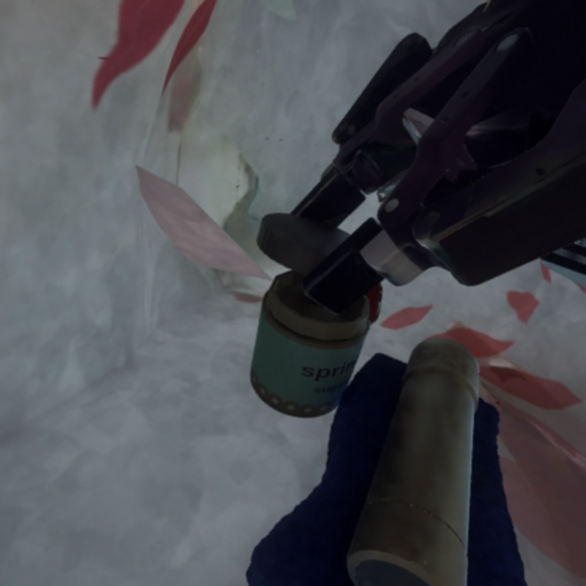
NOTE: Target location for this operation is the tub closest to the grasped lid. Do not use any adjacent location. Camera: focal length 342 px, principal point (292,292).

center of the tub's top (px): (320,293)
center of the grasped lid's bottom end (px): (308,253)
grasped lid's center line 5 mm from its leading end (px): (312,243)
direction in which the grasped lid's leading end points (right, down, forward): [-0.28, 0.85, 0.45]
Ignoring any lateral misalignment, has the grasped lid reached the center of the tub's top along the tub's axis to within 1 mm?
no
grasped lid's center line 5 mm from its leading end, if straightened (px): (311,243)
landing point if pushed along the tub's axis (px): (305,269)
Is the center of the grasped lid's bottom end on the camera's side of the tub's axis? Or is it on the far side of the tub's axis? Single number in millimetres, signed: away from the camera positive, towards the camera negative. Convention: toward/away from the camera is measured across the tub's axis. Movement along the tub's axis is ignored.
18.8
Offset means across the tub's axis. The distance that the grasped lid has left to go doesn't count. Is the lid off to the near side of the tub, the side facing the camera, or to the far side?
far
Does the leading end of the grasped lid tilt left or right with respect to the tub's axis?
left
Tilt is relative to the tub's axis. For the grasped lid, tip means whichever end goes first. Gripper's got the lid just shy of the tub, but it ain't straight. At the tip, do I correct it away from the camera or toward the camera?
Away
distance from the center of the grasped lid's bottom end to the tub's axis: 20.8 mm
